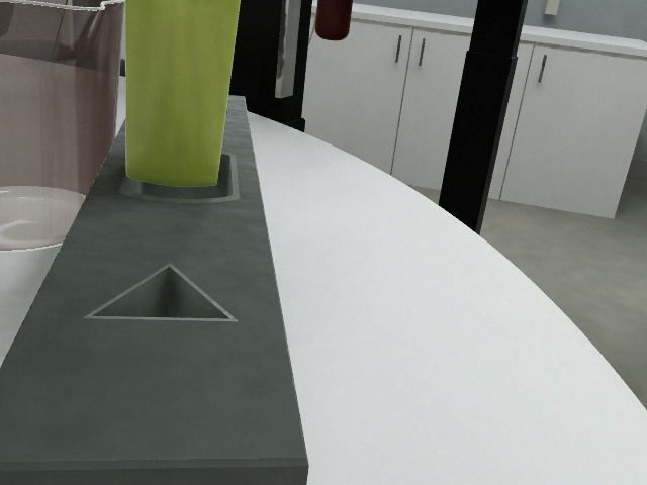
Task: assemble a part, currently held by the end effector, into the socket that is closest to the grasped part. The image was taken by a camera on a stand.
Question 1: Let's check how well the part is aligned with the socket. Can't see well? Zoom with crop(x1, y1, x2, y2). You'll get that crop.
crop(60, 0, 390, 330)
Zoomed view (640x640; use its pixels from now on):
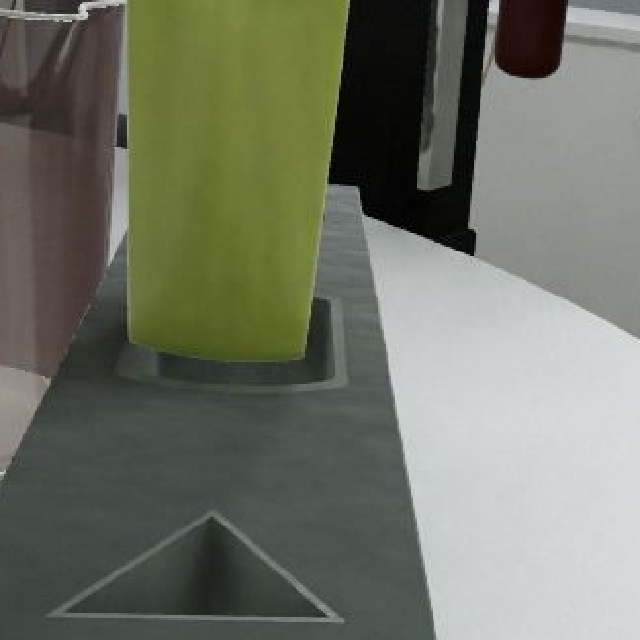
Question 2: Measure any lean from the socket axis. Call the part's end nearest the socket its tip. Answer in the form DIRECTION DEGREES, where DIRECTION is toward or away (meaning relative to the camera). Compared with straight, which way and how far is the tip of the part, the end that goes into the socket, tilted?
toward 3
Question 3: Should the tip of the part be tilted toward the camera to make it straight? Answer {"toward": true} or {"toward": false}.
{"toward": false}
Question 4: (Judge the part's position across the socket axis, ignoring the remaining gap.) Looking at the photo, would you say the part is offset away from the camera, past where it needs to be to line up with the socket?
No
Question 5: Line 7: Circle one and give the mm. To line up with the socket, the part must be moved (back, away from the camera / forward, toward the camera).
Back, away from the camera, 2.9 mm
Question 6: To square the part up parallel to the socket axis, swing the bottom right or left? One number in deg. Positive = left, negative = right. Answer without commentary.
-2
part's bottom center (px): (222, 328)
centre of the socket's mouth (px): (239, 331)
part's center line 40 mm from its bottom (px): (242, 21)
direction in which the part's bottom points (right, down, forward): [-0.14, 0.93, 0.35]
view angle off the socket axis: 72°
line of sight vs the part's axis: 74°
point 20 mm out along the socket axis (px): (242, 187)
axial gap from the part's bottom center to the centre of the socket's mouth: 1.2 mm
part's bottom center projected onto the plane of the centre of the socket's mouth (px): (222, 337)
